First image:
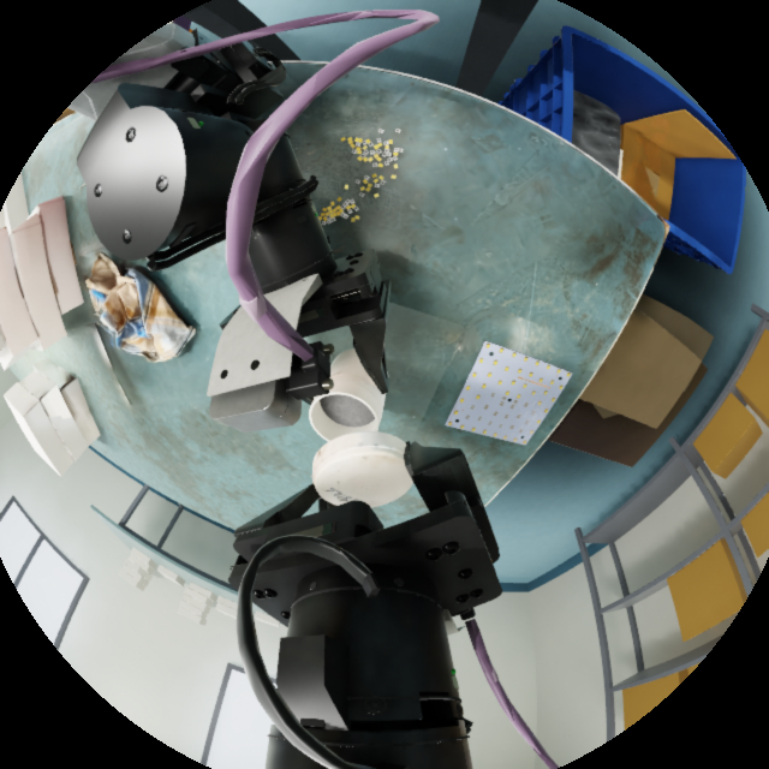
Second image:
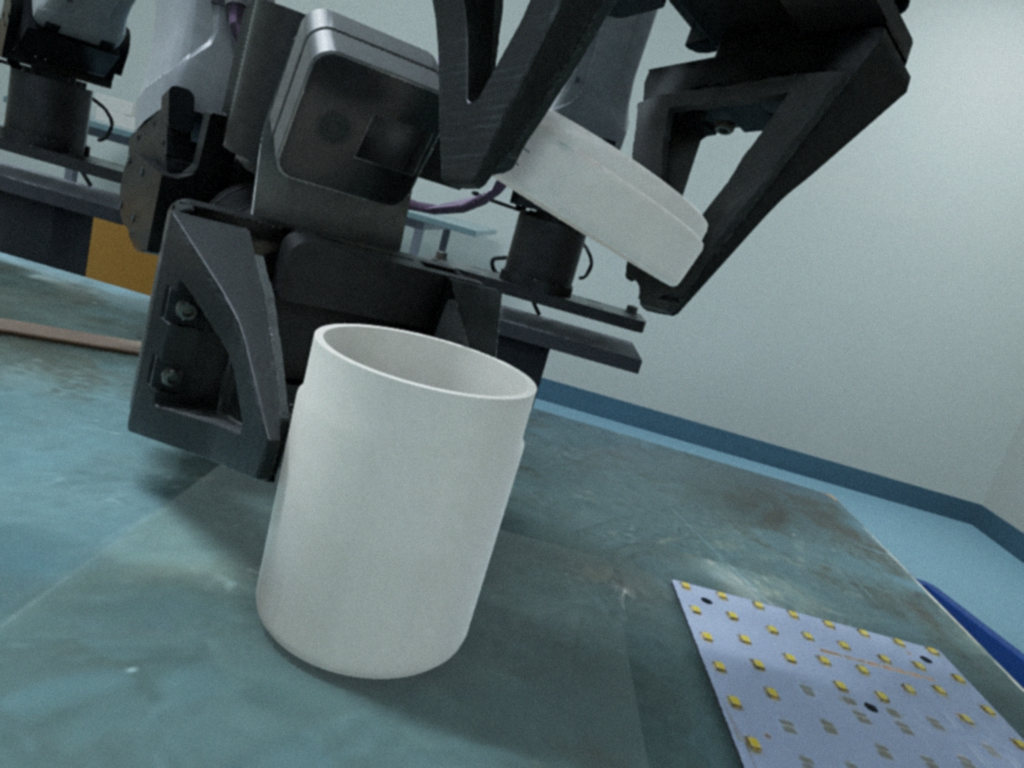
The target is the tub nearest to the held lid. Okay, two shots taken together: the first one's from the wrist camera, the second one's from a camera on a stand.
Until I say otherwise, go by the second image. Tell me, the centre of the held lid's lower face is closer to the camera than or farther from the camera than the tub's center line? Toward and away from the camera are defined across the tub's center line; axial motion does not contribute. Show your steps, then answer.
The second image: leading end at (560, 217), tub at (428, 358)
The first image: leading end at (362, 464), tub at (342, 421)
Let g be the gap along the axis, d the offset away from the second image's camera, and s the offset to the right in the second image
s ≈ 21.1 mm
In the second image it looks 39.3 mm out along the axis: 0.97 g + 0.22 d - 0.01 s = 39.3
In the first image it looks 21.6 mm out along the axis: 0.68 g - 0.73 d - 0.08 s = 21.6
Solving: g = 39.6 mm, d = 5.0 mm
=> Farther
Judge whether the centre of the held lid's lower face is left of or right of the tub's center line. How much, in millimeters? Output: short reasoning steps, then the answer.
Leading end at (560, 217), tub at (428, 358)
Gap along the axis ≈ 39.4 mm
Pushed straight on, it lands at (514, 376)
Its miss has a component of 87.9 px right
Scale that way ≈ 4.17 px/mm
Offset = 87.9 / 4.17 = 21.1 mm
=> Right, 21.1 mm
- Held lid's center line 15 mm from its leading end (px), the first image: (365, 484)
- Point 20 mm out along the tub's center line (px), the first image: (336, 440)
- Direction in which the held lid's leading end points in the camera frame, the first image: [-0.15, -0.60, 0.79]
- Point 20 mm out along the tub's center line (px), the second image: (449, 275)
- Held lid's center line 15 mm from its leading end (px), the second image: (595, 159)
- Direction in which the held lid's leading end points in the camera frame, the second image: [-0.52, 0.83, 0.21]
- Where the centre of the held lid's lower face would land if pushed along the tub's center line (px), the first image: (371, 423)
